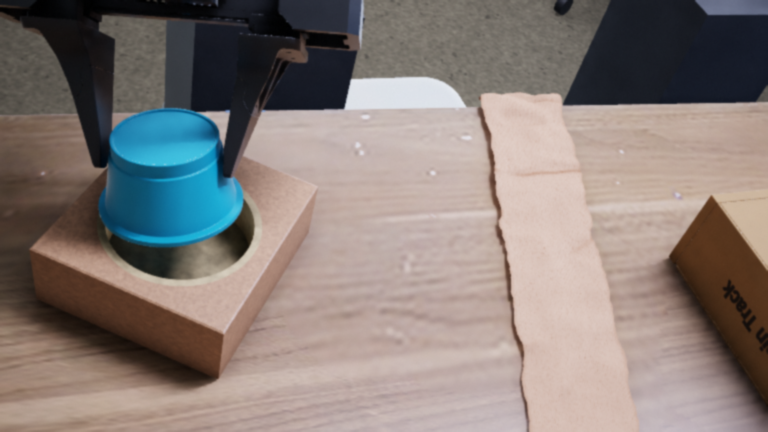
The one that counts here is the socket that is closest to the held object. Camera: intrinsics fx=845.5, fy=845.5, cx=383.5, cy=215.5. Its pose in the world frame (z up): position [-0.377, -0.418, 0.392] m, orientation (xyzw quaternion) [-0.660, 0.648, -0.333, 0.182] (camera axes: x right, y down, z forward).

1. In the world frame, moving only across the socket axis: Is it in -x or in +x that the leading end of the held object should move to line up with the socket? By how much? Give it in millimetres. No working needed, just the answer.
-x, 6.7 mm
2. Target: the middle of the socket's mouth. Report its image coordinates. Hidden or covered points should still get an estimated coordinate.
(181, 222)
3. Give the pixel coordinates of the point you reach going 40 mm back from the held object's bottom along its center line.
(165, 139)
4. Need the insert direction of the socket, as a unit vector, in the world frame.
[0.00, 0.00, -1.00]
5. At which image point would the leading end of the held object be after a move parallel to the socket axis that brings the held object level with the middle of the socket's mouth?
(171, 212)
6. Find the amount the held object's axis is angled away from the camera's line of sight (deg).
53°
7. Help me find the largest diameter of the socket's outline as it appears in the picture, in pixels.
149 px
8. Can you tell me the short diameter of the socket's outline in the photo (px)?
108 px
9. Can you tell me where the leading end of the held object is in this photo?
(172, 202)
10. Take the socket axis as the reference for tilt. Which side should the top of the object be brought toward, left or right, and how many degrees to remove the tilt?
Right, 7°
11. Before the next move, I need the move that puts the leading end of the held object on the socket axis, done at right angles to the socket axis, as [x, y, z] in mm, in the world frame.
[-6.7, -5.8, 0.0]
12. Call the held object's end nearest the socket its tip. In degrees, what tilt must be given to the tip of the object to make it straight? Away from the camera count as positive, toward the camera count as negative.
+10°
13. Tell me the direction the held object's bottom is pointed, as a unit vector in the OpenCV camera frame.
[-0.07, 0.79, 0.61]
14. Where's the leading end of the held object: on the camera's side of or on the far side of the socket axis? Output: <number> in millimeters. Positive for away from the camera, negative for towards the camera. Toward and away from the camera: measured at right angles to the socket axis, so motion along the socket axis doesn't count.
7.1
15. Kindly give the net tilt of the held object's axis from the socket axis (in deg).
12°
